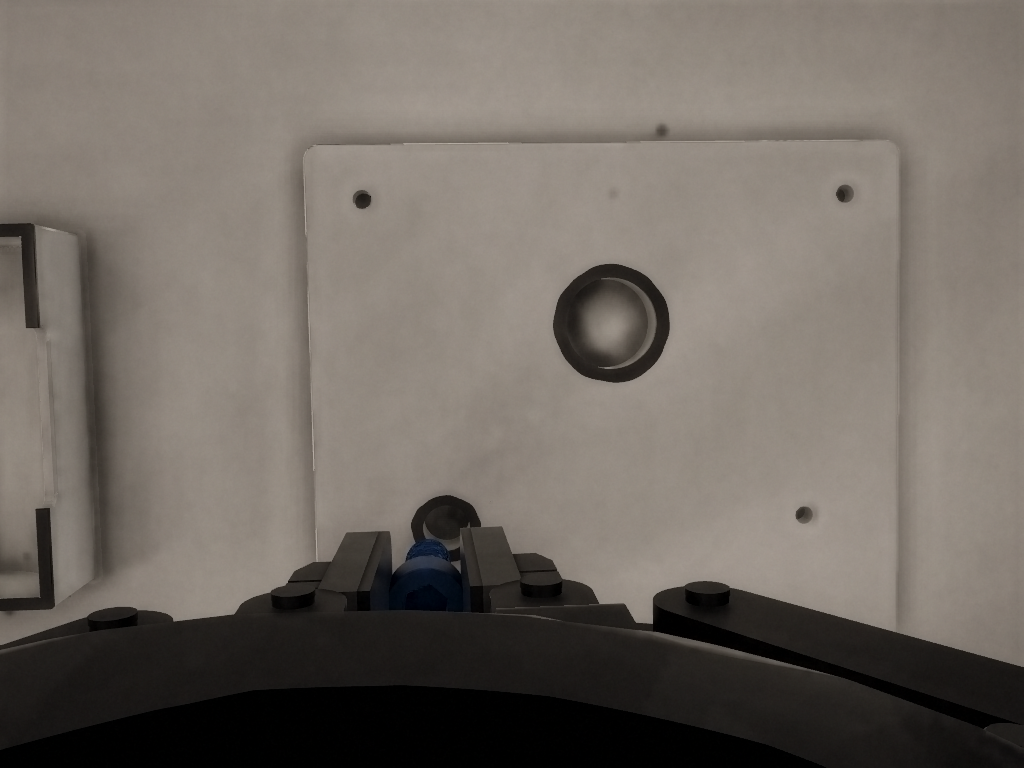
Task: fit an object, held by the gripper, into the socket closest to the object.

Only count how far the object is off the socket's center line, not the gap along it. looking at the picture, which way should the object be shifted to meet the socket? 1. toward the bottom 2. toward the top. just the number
2

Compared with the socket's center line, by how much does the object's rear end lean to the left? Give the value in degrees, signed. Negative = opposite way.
-1

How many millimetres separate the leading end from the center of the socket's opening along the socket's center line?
Hard to tell when looking along the axis: roughly 0 to 19 mm. A look from the side would help.

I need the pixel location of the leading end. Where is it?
(428, 560)

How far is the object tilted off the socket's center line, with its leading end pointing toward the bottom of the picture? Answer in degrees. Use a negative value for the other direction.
-1

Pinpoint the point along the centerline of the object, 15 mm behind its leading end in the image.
(427, 583)

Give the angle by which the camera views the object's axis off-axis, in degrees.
15

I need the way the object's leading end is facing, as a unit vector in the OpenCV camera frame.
[-0.08, -0.07, 0.99]

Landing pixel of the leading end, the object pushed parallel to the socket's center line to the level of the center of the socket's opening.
(429, 554)

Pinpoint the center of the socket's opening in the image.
(446, 528)
